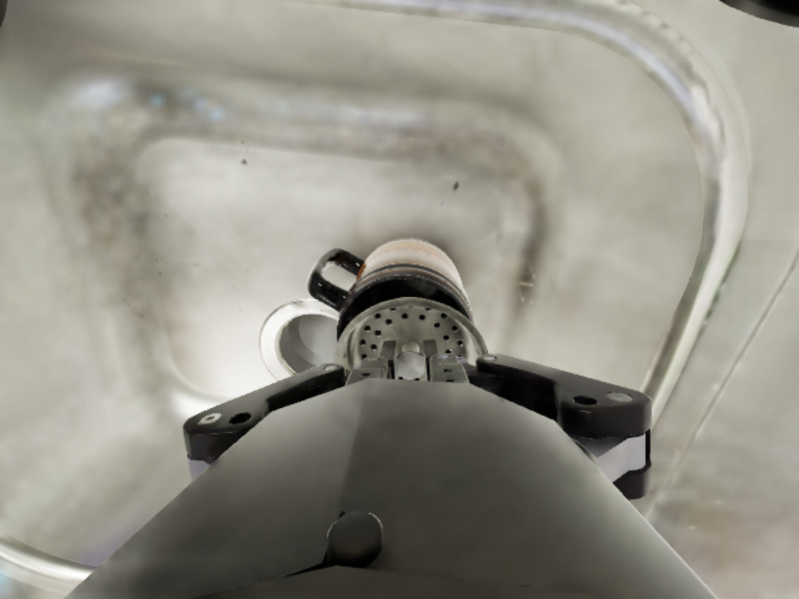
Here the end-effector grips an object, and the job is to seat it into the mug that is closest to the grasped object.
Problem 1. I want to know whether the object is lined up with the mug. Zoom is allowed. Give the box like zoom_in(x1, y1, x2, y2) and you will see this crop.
zoom_in(290, 240, 530, 480)
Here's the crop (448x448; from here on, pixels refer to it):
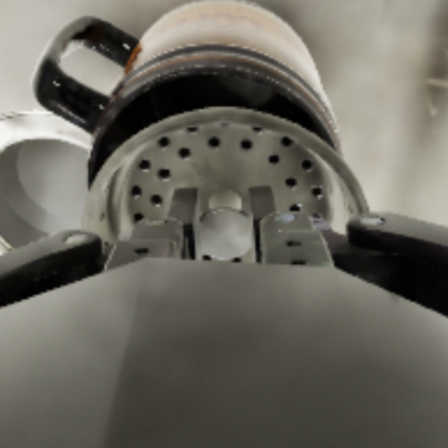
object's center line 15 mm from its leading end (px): (225, 231)
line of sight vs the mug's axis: 29 degrees
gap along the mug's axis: 7 mm
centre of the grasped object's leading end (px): (225, 203)
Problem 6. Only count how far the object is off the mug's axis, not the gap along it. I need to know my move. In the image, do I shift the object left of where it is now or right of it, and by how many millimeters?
Left of it, 4 mm
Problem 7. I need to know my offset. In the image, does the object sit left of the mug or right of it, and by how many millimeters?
Right of it, 4 mm
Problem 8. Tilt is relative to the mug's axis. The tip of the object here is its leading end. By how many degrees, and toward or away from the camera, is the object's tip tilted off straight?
2 degrees, toward the camera.
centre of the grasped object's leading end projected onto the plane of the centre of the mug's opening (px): (226, 193)
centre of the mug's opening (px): (214, 192)
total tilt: 2 degrees
